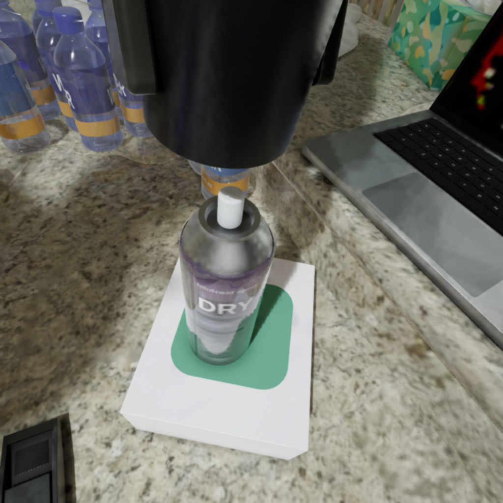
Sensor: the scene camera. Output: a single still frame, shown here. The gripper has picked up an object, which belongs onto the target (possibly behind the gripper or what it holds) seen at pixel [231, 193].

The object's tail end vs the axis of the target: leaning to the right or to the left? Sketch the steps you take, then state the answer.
Bottom at (220, 117)
30 mm back along its center line: (235, 18)
If it were straight, that would be at (225, 13)
The difference has a component of 10.9 px to the right
At about 3.72 px/mm, that's 10.9 / 3.72 = 2.9 mm
Its tail end leans asin(2.9 / 30) = 6° that way, so its bottom points to the left
=> Right

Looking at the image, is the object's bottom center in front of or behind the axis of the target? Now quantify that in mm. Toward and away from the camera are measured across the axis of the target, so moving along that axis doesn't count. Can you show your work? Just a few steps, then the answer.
Bottom at (220, 117), target at (231, 193)
Gap along the axis ≈ 36.5 mm
Pushed straight on, it lands at (217, 196)
Its miss has a component of 4.6 px toward the viewer
Scale that way ≈ 1.54 px/mm
Offset = 4.6 / 1.54 = 3.0 mm
=> 3.0 mm in front

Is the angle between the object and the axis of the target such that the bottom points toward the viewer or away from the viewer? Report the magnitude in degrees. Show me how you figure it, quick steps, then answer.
Bottom at (220, 117)
30 mm back along its center line: (235, 18)
If it were straight, that would be at (225, 13)
The difference has a component of 2.5 px toward the viewer
At about 1.21 px/mm, that's 2.5 / 1.21 = 2.1 mm
Its tail end leans asin(2.1 / 30) = 4° that way, so its bottom points away from the viewer
=> 4° away

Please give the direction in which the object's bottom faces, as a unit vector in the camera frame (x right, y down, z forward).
[-0.21, 0.55, 0.81]
